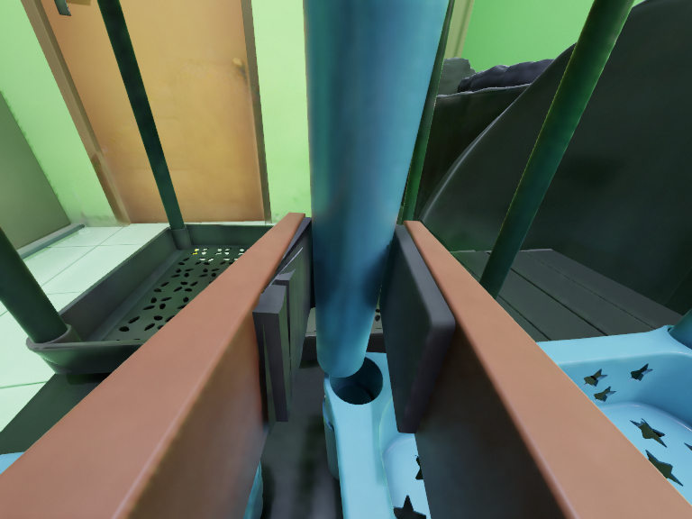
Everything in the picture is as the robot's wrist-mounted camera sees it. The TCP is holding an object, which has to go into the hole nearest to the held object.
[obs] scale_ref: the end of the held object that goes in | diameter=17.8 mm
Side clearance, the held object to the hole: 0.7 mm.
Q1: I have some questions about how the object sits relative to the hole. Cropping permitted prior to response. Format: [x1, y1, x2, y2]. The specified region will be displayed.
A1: [180, 190, 460, 470]
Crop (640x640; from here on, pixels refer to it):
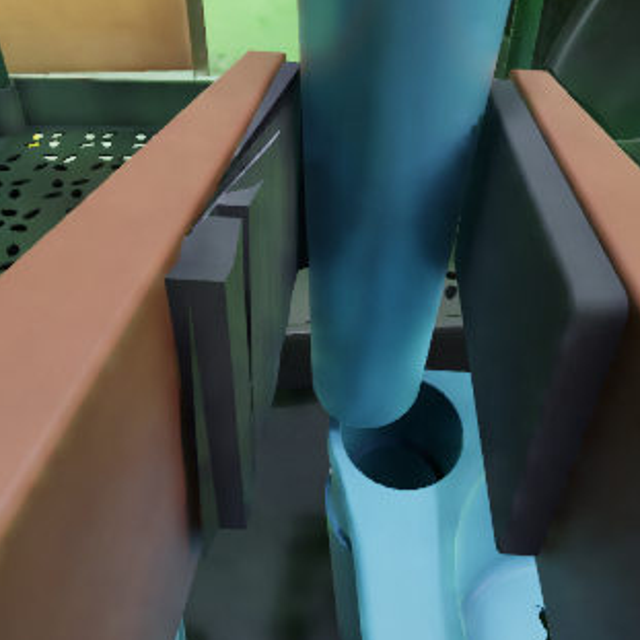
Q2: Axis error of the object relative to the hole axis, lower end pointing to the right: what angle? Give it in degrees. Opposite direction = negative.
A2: -1
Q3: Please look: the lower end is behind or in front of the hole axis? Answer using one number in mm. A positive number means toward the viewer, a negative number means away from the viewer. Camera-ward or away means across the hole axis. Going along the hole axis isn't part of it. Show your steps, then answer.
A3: Lower end at (366, 378), hole at (401, 426)
Gap along the axis ≈ 3.3 mm
Pushed straight in, it lands at (365, 391)
Its miss has a component of 29.5 px away from the viewer
Scale that way ≈ 5.46 px/mm
Offset = 29.5 / 5.46 = 5.4 mm
=> -5.4
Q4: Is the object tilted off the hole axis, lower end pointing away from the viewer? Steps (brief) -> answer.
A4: Lower end at (366, 378)
50 mm back along its center line: (390, 126)
If it were straight, that would be at (389, 100)
The difference has a component of 23.1 px toward the viewer
At about 3.77 px/mm, that's 23.1 / 3.77 = 6.1 mm
Its tail end leans asin(6.1 / 50) = 7° that way, so its lower end points away from the viewer
=> yes
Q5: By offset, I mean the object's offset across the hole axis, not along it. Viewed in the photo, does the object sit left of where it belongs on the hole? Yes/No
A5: Yes
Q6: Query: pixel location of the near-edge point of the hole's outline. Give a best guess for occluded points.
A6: (397, 488)
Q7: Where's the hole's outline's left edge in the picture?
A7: (341, 417)
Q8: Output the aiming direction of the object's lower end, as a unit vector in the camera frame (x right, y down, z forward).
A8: [-0.07, 0.79, 0.60]
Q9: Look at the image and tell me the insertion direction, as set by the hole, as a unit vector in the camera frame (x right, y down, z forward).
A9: [-0.07, 0.86, 0.50]
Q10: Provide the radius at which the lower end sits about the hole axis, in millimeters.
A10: 8.5 mm
